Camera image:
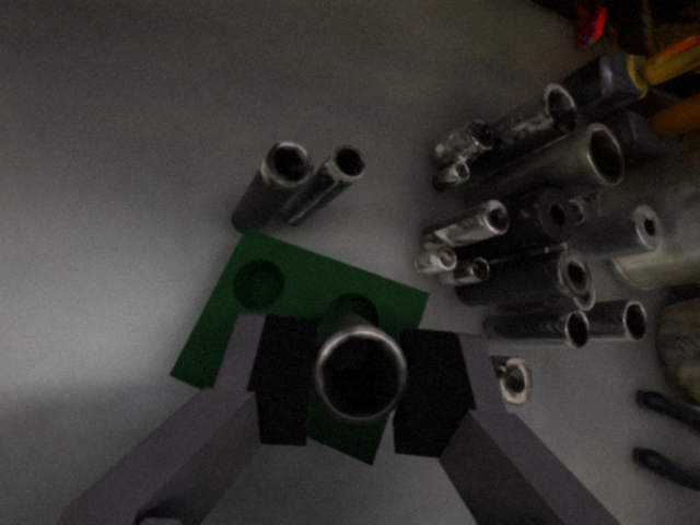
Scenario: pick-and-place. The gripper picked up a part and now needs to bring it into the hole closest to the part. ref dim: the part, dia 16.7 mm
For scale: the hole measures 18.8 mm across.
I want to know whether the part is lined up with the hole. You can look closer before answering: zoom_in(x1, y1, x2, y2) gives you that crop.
zoom_in(240, 210, 440, 410)
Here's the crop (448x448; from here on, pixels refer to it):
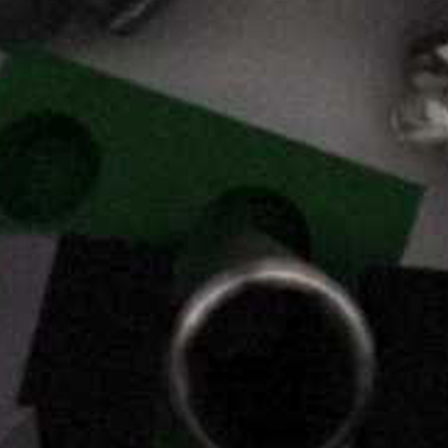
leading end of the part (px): [230, 279]
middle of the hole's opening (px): [250, 245]
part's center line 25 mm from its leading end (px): [240, 302]
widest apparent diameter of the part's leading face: 114 px
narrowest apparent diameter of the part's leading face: 111 px
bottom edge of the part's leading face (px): [228, 336]
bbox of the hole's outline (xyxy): [189, 185, 311, 307]
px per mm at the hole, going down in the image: 6.4
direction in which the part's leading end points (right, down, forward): [-0.07, 0.08, 0.99]
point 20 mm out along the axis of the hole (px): [243, 216]

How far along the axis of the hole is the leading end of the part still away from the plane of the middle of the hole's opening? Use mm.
Hard to tell from nearly end-on: probably 0 to 7 mm. A side view would settle it.
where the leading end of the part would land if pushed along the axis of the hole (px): [231, 281]
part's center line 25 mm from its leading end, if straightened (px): [215, 248]

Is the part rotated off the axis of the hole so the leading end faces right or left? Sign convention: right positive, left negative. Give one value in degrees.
-7

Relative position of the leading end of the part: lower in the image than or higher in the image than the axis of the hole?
lower

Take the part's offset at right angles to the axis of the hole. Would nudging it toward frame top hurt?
No

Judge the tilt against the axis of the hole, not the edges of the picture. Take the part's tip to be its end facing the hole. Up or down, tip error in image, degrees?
Up 15°

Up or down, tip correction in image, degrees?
Down 15°
